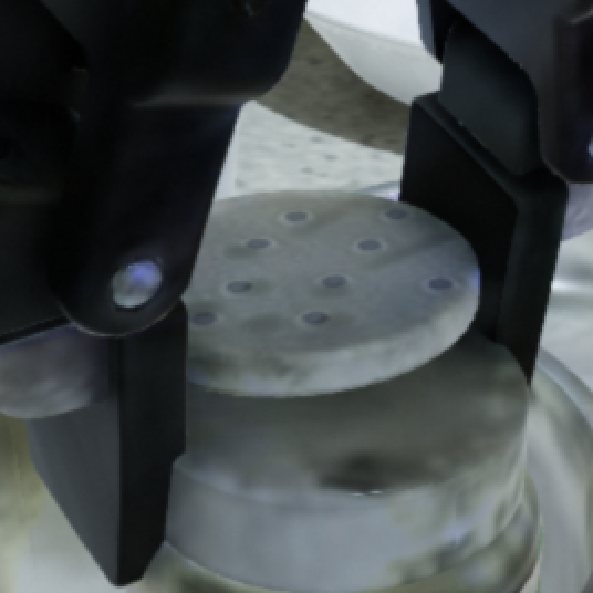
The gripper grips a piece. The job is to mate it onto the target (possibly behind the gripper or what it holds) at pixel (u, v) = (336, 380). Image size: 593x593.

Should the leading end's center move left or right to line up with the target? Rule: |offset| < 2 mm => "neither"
right

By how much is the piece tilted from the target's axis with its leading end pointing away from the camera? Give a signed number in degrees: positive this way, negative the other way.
-1

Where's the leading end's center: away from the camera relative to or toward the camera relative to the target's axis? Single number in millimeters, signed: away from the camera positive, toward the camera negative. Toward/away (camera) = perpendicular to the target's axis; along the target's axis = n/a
7.0

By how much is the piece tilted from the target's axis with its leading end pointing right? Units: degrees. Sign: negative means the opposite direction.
2

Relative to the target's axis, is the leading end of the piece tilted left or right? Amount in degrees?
right, 2 deg
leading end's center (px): [296, 304]
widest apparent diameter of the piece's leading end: 372 px
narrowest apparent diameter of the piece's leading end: 175 px
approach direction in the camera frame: [-0.09, 0.86, 0.50]
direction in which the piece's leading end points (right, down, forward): [-0.05, 0.87, 0.49]
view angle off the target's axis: 57 deg
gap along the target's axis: 5.3 mm
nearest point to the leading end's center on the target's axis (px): [336, 338]
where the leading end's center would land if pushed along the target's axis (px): [296, 346]
